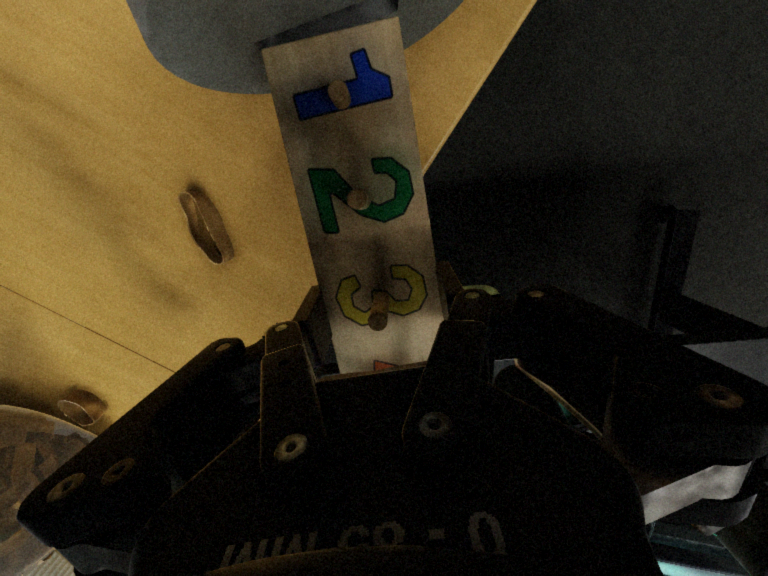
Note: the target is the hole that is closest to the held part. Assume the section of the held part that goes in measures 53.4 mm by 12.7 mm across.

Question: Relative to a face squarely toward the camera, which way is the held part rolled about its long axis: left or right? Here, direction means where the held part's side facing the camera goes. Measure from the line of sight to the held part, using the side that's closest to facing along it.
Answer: left
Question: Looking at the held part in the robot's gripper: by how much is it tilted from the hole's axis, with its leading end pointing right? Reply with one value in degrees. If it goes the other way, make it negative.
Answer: 6
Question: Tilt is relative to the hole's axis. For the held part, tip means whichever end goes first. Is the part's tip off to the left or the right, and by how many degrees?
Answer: The right, 6°
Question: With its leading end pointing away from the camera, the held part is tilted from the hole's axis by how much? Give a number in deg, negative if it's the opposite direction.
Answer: 5
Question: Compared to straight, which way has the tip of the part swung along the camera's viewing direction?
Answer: Away from the camera
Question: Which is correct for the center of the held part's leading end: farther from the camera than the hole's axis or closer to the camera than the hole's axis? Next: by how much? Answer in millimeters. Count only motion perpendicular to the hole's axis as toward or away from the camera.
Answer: 2.1 mm closer
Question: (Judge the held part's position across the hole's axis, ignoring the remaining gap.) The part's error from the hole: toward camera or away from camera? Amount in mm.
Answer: Toward camera, 2.1 mm.
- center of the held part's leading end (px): (331, 40)
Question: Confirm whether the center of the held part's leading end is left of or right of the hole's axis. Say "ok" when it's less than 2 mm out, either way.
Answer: ok
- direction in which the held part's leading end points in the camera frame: [-0.19, -0.96, -0.23]
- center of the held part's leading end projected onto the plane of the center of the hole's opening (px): (326, 24)
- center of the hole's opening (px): (328, 26)
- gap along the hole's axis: 5.5 mm
